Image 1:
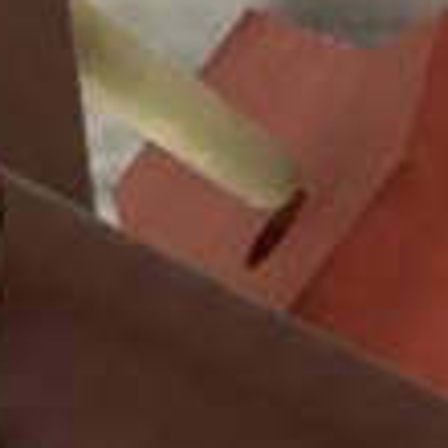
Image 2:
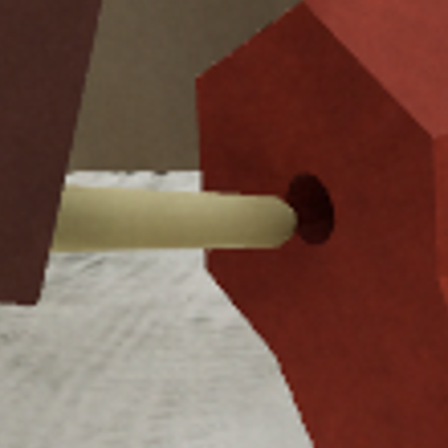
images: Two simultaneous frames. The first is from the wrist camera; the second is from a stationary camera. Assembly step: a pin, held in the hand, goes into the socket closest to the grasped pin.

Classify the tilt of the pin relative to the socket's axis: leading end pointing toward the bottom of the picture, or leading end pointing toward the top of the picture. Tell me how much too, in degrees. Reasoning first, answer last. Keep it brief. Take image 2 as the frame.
Leading end at x=286, y=222
10 mm back along its center line: x=161, y=220
If it were straight, that would be at x=169, y=251
The difference has a component of 32.4 px toward the top of the picture
At about 14.8 px/mm, that's 32.4 / 14.8 = 2.2 mm
Its rear end leans asin(2.2 / 10) = 13° that way, so its leading end points toward the bottom of the picture
=> 13 degrees down

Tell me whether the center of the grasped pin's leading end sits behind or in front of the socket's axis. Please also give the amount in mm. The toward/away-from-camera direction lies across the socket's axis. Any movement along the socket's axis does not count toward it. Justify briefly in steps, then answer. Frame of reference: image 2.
Image 2: leading end at x=286, y=222, socket at x=310, y=209
Image 1: leading end at x=286, y=189, socket at x=275, y=228
Let g be the gap along the axis, d the offset away from image 2's camera, and s the offset downward in image 2
s ≈ 0.5 mm
In image 2 it looks 1.8 mm out along the axis: 0.8 g + 0.6 d = 1.8
In image 1 it looks -2.0 mm across the axis (down is positive): -0.97 d - 0.24 s = -2.0
Solving: g = 0.8 mm, d = 1.9 mm
=> 1.9 mm behind

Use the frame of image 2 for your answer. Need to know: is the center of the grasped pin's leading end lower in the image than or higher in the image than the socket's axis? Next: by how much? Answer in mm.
0.5 mm lower

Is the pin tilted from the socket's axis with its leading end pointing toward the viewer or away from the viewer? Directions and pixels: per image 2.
toward
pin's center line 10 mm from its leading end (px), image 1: x=141, y=87
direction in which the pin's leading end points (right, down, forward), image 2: [0.91, 0.04, 0.41]
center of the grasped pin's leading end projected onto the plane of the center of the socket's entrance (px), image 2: x=295, y=220
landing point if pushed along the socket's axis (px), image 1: x=298, y=198

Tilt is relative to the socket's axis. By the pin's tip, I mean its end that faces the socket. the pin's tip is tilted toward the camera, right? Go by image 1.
no

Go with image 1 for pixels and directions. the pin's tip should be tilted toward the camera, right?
yes
